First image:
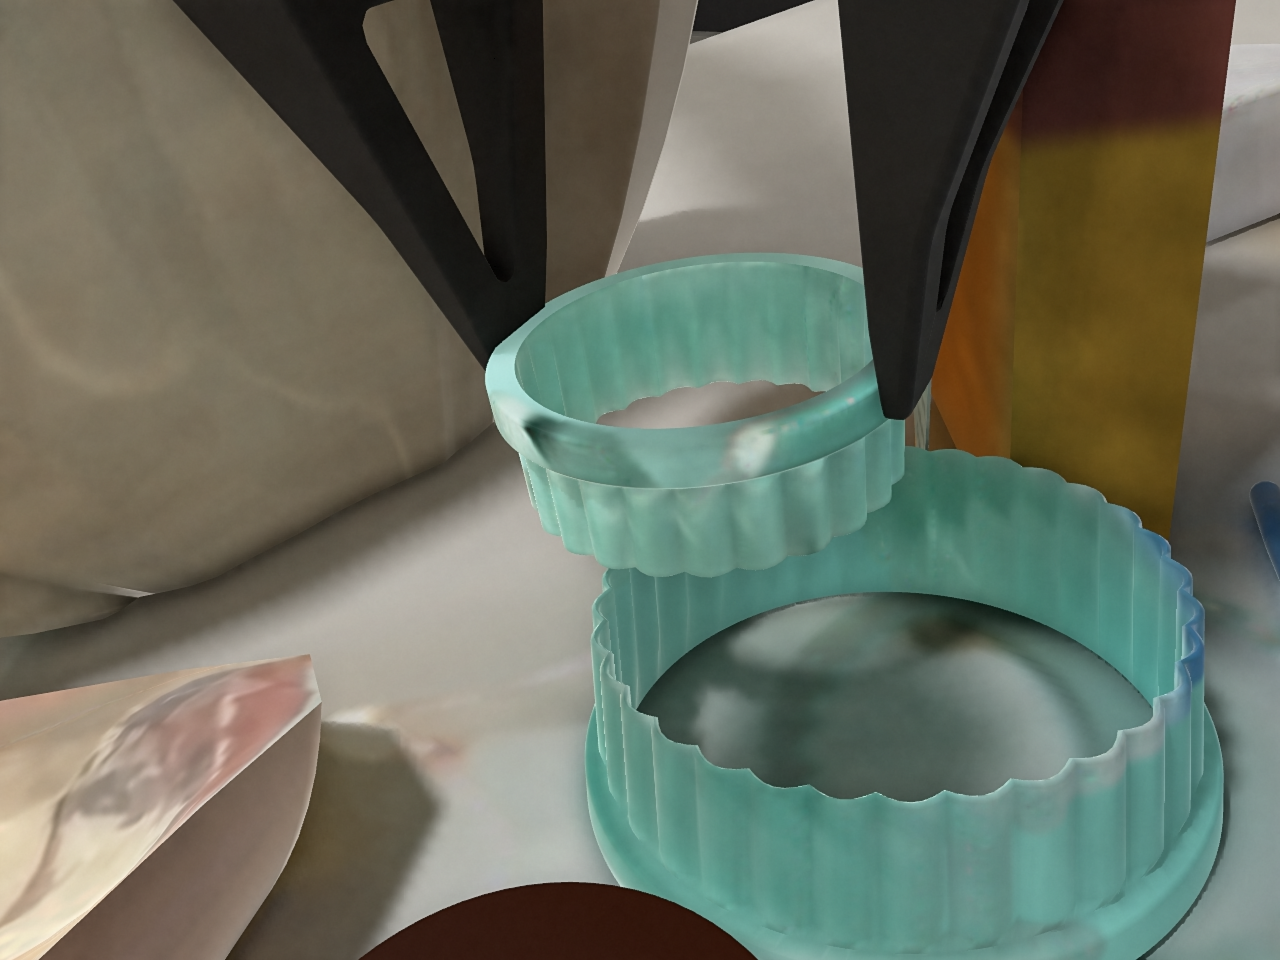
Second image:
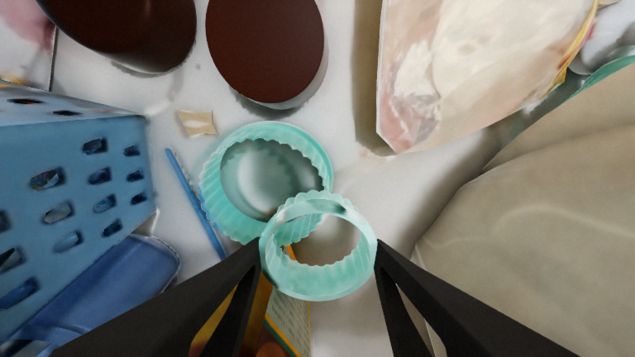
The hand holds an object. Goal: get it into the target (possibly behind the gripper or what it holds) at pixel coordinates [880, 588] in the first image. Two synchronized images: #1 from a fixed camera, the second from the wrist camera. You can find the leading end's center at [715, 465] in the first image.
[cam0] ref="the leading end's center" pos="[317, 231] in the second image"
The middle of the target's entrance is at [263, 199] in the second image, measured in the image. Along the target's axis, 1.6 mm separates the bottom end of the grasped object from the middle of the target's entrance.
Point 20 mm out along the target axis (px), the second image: [254, 217]
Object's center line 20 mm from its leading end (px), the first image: [701, 358]
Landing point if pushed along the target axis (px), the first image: [716, 473]
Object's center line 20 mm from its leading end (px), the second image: [317, 253]
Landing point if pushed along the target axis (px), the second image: [317, 230]
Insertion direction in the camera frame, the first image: [0.14, 0.85, 0.51]
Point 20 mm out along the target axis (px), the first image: [875, 466]
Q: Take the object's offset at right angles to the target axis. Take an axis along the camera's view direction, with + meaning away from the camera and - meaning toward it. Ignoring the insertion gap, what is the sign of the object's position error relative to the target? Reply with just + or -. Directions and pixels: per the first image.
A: +
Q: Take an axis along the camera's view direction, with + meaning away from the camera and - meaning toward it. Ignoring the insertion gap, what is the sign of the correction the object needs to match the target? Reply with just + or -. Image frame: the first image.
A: -
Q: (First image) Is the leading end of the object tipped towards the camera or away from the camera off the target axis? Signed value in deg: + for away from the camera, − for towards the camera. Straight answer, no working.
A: 0
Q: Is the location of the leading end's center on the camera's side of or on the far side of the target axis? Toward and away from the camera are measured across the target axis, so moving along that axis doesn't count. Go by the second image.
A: Far side
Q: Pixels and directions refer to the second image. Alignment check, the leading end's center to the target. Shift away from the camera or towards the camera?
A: Towards
